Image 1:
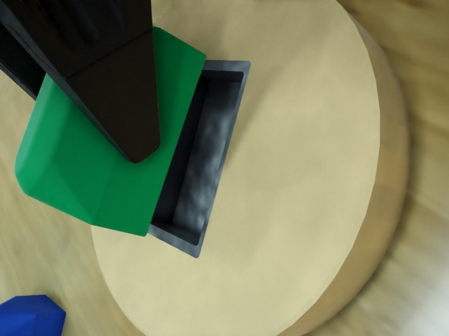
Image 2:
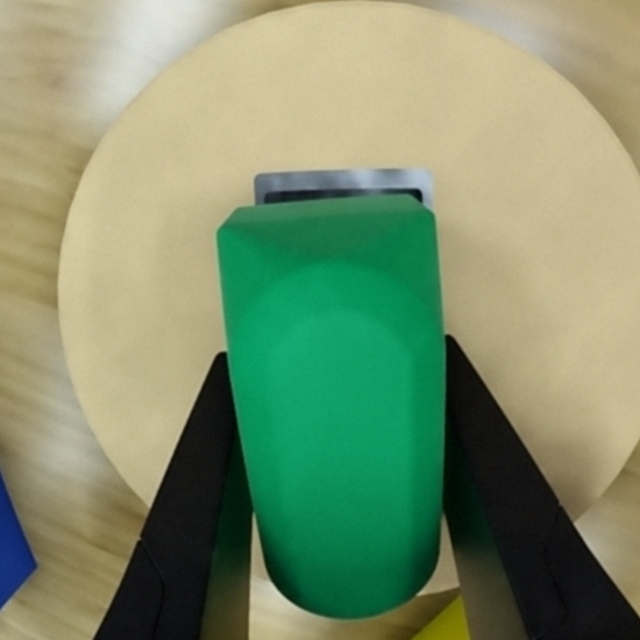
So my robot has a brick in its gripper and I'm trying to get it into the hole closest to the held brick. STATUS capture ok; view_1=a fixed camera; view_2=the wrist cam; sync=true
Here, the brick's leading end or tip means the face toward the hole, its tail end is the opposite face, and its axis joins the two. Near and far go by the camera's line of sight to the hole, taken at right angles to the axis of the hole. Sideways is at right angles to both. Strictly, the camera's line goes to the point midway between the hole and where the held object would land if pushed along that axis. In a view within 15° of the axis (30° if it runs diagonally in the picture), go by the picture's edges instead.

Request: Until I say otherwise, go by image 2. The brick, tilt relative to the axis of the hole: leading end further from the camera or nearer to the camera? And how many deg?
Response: 1° nearer

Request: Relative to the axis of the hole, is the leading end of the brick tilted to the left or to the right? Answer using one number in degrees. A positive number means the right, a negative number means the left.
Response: -12

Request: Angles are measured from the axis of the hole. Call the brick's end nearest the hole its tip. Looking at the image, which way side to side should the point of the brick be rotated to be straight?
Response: Right

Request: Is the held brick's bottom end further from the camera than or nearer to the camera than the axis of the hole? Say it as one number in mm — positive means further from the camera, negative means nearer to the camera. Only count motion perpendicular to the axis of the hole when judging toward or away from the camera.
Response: 0.1

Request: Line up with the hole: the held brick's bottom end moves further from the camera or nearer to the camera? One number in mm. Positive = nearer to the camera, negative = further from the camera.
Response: 0.1

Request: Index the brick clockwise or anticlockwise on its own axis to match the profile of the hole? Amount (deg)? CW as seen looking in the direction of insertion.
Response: 2° clockwise

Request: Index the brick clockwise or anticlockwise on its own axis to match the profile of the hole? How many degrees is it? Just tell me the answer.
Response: 2° clockwise
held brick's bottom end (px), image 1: (155, 140)
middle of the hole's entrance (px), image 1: (191, 151)
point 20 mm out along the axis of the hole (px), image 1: (150, 140)
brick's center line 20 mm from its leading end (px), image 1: (104, 120)
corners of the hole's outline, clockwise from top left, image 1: (185, 68), (244, 71), (197, 246), (144, 221)
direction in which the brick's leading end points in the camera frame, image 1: [0.75, 0.29, 0.59]
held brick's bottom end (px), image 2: (335, 368)
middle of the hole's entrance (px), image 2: (345, 340)
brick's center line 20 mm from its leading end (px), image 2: (340, 419)
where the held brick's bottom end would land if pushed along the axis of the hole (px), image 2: (347, 342)
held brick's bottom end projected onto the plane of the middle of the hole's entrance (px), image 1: (190, 150)

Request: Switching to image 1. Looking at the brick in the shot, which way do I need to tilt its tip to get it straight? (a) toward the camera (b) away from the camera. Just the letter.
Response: b
